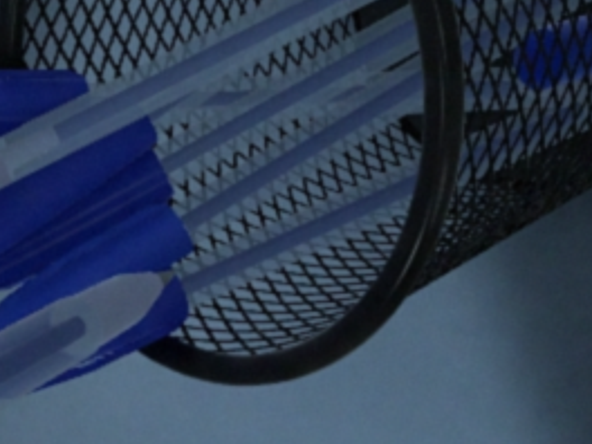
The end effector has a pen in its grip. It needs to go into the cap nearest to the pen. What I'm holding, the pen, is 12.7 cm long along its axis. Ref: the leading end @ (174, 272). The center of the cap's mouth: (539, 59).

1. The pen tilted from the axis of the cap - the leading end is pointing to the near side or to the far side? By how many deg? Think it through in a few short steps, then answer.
If it were straight, the pen would be seen about 46° from end-on
It's seen about 32° from end-on
Its rear end leans 46 - 32 = 14° to the near side, so its leading end points to the far side
So: 14 degrees to the far side
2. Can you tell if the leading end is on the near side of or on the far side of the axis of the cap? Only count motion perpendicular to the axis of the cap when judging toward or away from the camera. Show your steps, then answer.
Leading end at (174, 272), cap at (539, 59)
Gap along the axis ≈ 86.5 mm
Pushed straight in, it lands at (536, 143)
Its miss has a component of 24.2 px to the far side
Scale that way ≈ 5.79 px/mm
Offset = 24.2 / 5.79 = 4.2 mm
So: far side
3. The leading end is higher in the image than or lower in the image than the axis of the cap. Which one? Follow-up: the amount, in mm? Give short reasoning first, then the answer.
Leading end at (174, 272), cap at (539, 59)
Gap along the axis ≈ 86.5 mm
Pushed straight in, it lands at (536, 143)
Its miss has a component of 79.4 px toward the bottom of the picture
Scale that way ≈ 6.22 px/mm
Offset = 79.4 / 6.22 = 12.8 mm
So: 12.8 mm lower
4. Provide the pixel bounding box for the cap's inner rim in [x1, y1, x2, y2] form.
[517, 35, 561, 83]
